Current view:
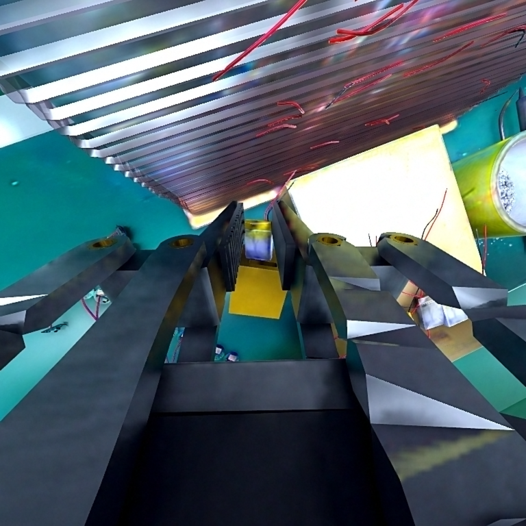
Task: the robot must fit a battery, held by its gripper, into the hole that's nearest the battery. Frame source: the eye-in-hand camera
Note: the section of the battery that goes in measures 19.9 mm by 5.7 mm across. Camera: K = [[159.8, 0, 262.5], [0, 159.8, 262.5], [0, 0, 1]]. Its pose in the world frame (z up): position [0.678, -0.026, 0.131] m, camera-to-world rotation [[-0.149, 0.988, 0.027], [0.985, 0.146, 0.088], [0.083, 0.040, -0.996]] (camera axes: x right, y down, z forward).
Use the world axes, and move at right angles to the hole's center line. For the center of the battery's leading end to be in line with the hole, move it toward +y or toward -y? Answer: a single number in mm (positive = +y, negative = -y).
+3.7

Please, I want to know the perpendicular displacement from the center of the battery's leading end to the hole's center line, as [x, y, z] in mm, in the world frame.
[1.5, 3.7, 3.2]

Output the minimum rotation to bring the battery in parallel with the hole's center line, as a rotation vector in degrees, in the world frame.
[-4, -1, -9]

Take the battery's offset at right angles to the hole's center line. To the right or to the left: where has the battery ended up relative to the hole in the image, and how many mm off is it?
To the left, 4.0 mm

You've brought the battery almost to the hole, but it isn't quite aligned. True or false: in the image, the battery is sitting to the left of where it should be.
True

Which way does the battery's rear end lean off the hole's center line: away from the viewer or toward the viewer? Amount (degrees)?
toward, 2 degrees

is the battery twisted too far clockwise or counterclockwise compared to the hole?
clockwise

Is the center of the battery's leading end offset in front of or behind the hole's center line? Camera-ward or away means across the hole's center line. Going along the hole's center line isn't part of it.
behind

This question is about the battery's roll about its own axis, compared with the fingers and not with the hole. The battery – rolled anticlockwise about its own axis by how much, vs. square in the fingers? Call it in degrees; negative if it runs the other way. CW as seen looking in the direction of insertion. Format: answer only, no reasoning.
-15
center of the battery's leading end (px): (258, 258)
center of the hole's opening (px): (263, 263)
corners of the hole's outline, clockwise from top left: (249, 258), (276, 263), (277, 267), (248, 263)
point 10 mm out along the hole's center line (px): (265, 251)
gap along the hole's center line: 1.7 mm
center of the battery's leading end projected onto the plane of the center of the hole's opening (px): (258, 260)
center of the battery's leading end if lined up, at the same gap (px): (263, 261)
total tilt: 10 degrees
